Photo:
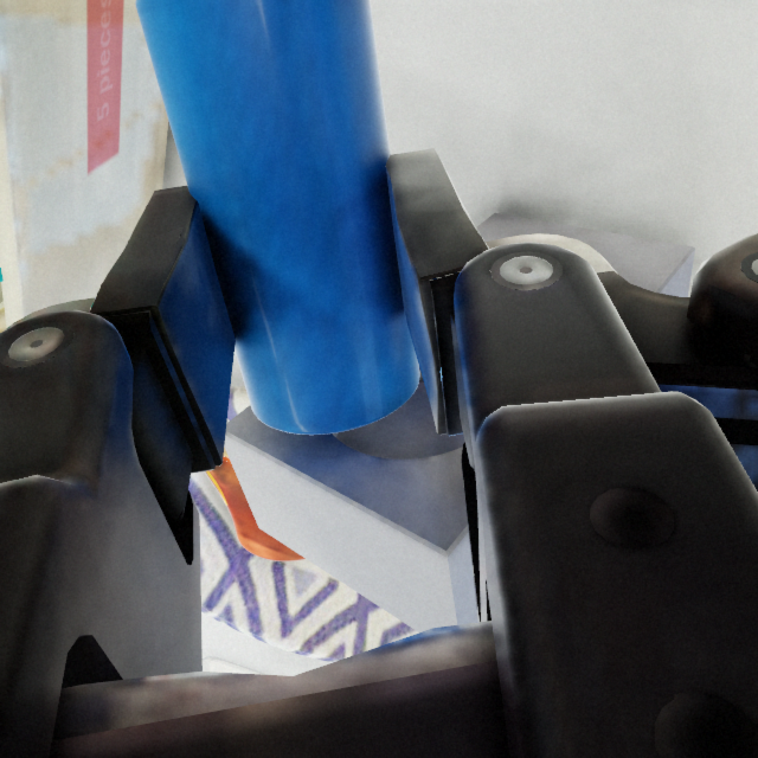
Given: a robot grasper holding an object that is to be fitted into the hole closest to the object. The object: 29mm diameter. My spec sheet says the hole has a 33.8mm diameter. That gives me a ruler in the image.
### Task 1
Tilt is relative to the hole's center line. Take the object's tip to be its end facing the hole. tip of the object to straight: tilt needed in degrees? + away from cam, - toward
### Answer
+9°
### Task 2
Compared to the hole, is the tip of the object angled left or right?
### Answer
Left.
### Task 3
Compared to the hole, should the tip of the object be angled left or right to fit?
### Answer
Right.
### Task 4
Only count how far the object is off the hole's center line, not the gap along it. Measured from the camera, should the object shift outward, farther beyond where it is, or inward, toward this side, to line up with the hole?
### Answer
Outward
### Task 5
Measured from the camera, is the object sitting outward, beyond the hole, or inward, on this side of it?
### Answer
Inward
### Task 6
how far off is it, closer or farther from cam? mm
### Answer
closer, 1.9 mm
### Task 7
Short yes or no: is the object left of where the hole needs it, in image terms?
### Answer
Yes
